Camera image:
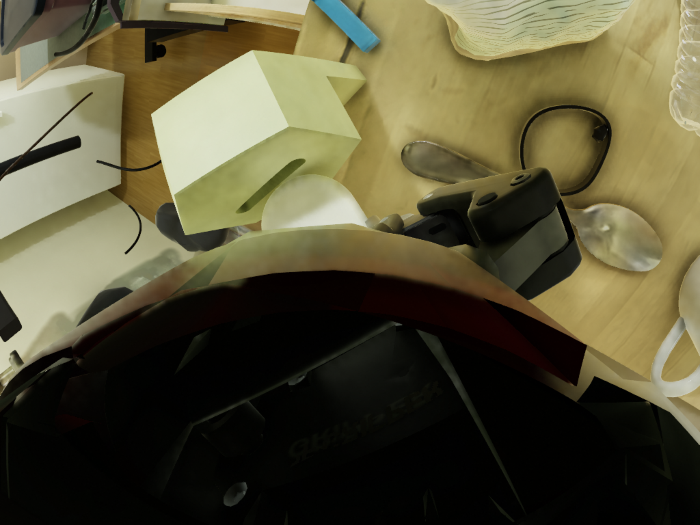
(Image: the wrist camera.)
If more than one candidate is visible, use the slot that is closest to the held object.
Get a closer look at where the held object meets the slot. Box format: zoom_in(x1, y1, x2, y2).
zoom_in(220, 80, 390, 250)
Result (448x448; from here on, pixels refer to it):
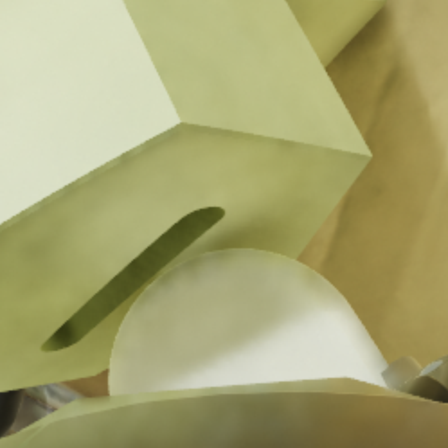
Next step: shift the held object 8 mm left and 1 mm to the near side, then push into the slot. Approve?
Not yet. Tilt the held object's back end 9.1° left and 12.6° to the near side, pivoting on its leading end. Roll it 28.6° counterclockwise, as seen from its back end. Then make that move, and slide it straight in.
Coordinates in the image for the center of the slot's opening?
[124, 285]
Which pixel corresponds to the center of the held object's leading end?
[166, 271]
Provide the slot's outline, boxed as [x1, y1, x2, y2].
[40, 206, 225, 351]
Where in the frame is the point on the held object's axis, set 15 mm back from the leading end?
[209, 337]
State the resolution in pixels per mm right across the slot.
5.4
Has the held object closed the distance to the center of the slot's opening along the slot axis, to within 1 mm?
Yes
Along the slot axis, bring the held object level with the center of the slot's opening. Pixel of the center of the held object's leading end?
[165, 269]
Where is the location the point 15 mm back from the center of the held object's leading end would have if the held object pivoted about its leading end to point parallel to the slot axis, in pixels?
[197, 341]
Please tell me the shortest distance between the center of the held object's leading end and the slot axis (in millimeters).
8
